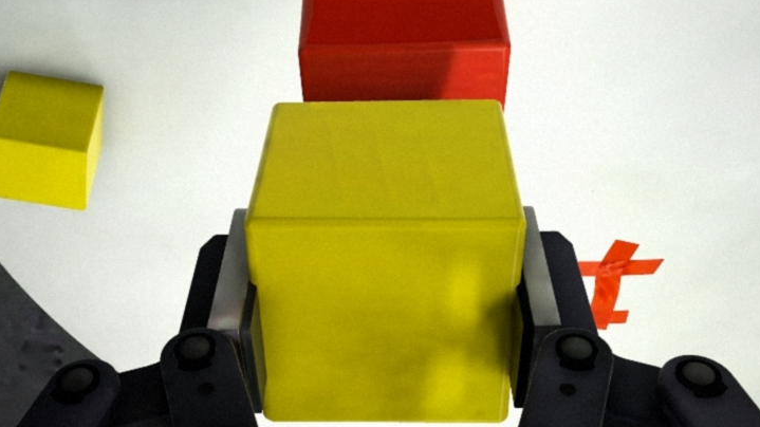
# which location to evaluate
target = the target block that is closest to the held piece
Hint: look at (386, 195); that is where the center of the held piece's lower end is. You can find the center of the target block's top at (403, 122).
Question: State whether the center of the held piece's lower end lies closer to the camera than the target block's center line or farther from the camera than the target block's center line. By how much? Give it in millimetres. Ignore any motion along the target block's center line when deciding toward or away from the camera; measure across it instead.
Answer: closer, 2.5 mm
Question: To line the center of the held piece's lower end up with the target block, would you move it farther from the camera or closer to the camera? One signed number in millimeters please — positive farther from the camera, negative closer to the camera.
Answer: +2.5
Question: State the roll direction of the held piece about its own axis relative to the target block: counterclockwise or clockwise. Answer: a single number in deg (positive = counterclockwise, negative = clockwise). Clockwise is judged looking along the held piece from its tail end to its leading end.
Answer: 0
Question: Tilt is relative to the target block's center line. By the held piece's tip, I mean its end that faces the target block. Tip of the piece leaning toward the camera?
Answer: No
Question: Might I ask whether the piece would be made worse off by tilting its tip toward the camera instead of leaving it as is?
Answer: No
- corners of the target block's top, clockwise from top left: (296, 50), (512, 45), (495, 182), (312, 186)
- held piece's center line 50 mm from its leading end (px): (388, 336)
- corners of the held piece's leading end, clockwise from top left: (270, 99), (501, 96), (489, 280), (286, 282)
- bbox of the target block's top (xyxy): [296, 45, 512, 186]
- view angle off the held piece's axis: 32°
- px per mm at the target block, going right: 4.0
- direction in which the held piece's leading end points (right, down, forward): [0.01, -0.55, 0.83]
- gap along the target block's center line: 25.7 mm
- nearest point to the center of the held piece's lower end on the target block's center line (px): (407, 201)
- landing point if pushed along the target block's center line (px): (384, 115)
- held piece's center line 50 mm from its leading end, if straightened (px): (391, 389)
